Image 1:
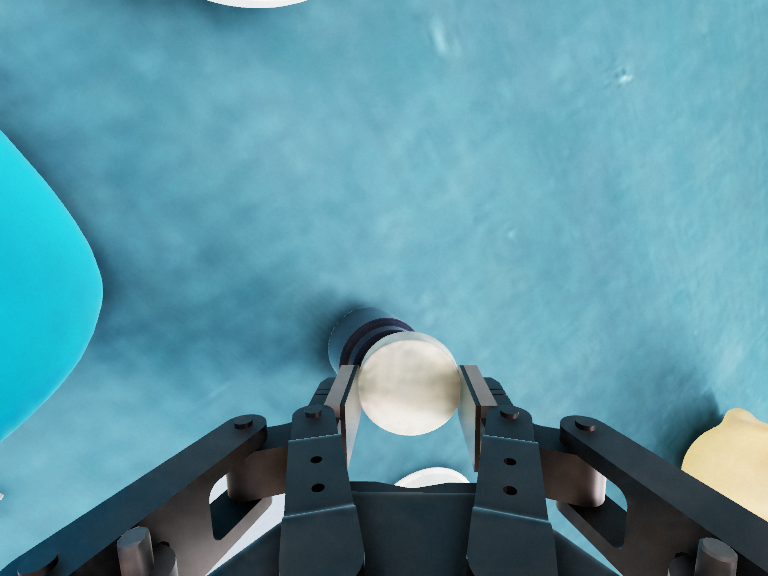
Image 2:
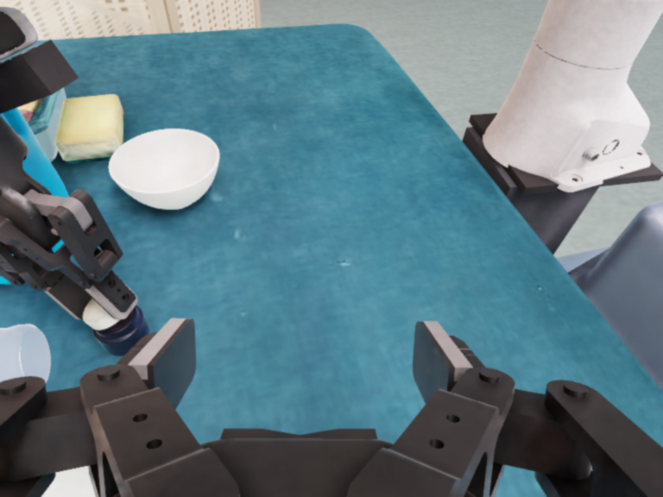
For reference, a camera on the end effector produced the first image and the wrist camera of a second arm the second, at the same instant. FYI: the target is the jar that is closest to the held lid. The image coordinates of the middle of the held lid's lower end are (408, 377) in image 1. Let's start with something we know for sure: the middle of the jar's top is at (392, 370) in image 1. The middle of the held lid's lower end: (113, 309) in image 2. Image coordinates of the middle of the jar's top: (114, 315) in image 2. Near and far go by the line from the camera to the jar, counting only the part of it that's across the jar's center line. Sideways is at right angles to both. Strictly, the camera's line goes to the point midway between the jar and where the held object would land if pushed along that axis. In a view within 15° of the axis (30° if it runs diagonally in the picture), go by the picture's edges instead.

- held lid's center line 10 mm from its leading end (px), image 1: (408, 389)
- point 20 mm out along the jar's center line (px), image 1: (412, 390)
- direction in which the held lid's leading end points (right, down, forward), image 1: [0.05, -0.23, 0.97]
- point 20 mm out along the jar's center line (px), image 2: (105, 301)
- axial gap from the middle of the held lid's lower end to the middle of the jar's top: 10 mm
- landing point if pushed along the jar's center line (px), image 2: (117, 316)
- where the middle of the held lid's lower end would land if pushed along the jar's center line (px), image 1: (398, 368)
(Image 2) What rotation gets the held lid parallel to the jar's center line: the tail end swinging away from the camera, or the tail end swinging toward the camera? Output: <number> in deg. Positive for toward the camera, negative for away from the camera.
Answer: 20.0
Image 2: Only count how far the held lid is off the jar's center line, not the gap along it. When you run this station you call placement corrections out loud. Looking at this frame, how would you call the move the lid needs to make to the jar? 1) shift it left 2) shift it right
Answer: 1
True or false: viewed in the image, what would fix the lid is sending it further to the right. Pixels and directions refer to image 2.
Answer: False
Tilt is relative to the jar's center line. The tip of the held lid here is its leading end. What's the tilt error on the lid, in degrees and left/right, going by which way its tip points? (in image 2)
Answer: 14.6° right
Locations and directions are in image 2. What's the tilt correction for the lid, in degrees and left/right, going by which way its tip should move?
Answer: 14.6° left
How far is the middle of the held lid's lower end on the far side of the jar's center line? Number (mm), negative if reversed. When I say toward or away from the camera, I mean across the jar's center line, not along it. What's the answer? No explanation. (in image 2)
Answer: -3
